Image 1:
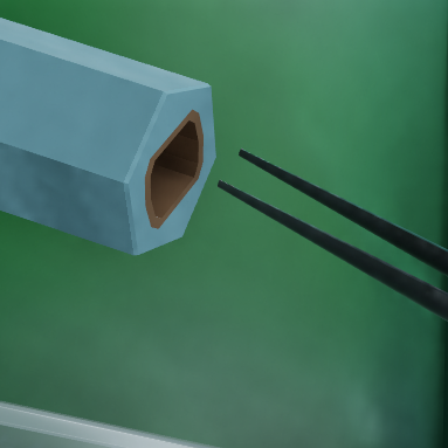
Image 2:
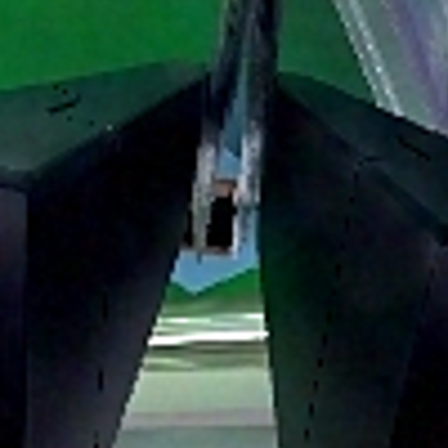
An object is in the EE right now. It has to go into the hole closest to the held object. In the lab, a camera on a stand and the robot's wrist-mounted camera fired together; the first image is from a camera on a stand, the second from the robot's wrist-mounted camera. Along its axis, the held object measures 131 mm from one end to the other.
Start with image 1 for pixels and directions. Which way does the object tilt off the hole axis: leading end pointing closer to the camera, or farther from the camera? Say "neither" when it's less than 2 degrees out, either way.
Closer
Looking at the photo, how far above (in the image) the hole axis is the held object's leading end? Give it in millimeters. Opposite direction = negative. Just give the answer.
2.7
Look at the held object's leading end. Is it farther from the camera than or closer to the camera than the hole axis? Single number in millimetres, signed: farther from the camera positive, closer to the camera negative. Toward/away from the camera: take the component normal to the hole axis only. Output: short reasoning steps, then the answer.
Leading end at [229, 167], hole at [175, 169]
Gap along the axis ≈ 10.7 mm
Pushed straight in, it lands at [159, 144]
Its miss has a component of 22.7 px closer to the camera
Scale that way ≈ 3.0 px/mm
Offset = 22.7 / 3.0 = 7.6 mm
Final answer: -7.6
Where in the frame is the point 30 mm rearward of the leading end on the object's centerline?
[421, 271]
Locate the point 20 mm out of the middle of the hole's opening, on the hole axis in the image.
[302, 211]
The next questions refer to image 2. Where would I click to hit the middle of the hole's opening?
[201, 214]
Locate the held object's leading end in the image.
[216, 258]
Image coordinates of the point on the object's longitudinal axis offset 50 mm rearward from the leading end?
[230, 156]
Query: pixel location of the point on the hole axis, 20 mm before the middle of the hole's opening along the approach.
[200, 210]
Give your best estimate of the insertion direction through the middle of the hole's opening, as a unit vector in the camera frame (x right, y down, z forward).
[-0.01, 0.03, 1.00]
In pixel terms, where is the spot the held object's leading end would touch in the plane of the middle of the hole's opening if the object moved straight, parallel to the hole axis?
[215, 258]
